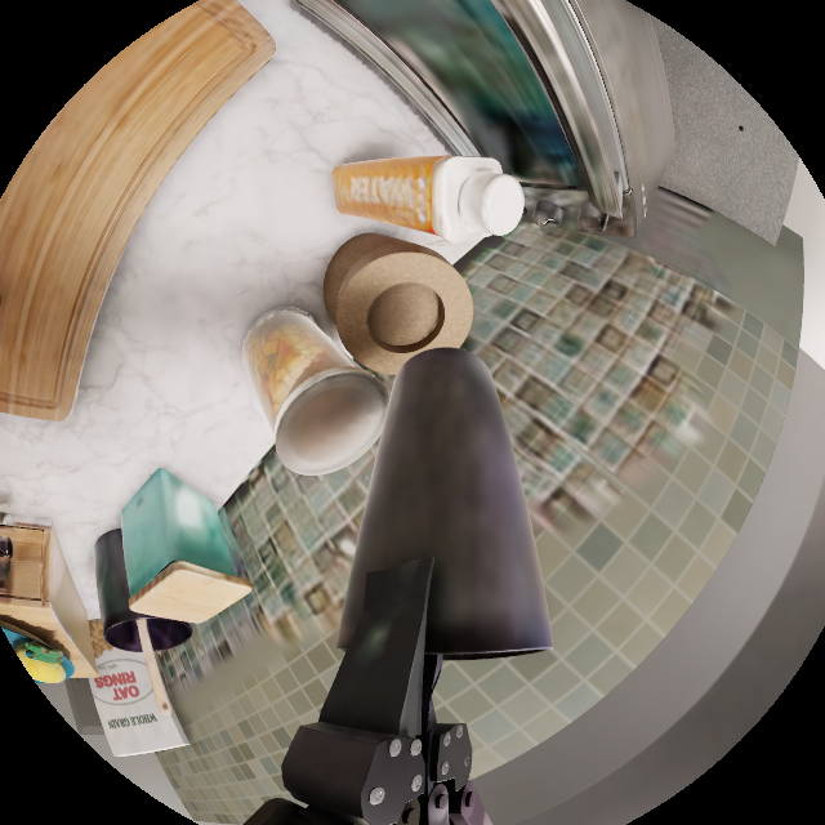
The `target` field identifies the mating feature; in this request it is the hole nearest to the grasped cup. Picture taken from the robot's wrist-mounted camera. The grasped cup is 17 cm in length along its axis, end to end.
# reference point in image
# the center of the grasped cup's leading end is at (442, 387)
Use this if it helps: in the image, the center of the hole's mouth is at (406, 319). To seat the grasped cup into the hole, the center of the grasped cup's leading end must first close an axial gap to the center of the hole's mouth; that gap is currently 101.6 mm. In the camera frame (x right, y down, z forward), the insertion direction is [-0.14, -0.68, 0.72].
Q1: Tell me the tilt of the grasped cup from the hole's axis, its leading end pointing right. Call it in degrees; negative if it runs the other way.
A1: 11
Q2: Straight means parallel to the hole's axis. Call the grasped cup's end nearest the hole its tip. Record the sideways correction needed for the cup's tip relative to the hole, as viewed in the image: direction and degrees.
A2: Left, 11°
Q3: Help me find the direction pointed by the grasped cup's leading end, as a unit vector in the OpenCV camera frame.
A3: [0.05, -0.70, 0.71]
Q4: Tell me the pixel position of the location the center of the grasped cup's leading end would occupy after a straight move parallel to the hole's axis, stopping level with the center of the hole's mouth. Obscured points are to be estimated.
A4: (419, 322)
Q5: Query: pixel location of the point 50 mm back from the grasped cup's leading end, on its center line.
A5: (444, 441)
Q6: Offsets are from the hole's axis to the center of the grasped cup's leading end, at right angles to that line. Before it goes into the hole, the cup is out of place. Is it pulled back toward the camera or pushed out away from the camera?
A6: Pushed out
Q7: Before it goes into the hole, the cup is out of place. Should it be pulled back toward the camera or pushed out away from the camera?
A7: Pulled back
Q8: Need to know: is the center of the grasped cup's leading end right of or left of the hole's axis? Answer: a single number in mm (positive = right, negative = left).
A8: 11.4
